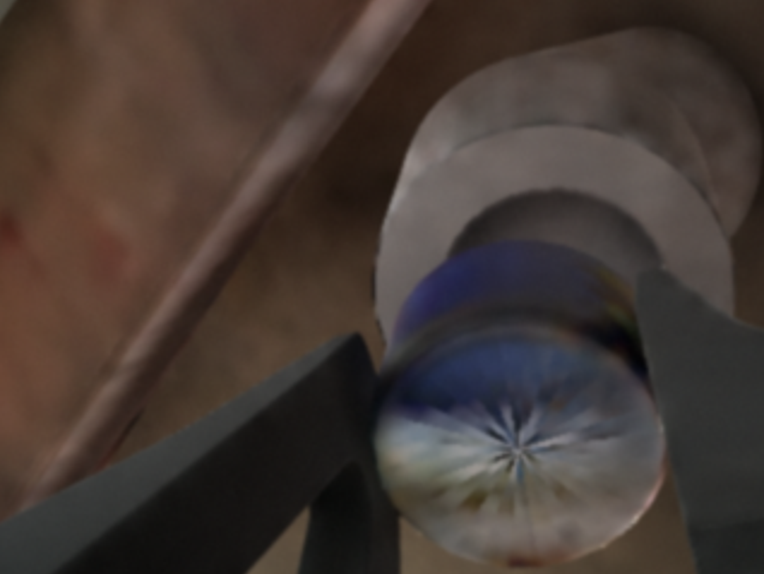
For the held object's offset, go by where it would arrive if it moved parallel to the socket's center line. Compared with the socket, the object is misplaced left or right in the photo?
Left

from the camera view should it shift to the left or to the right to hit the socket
to the right

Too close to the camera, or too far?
Too close.
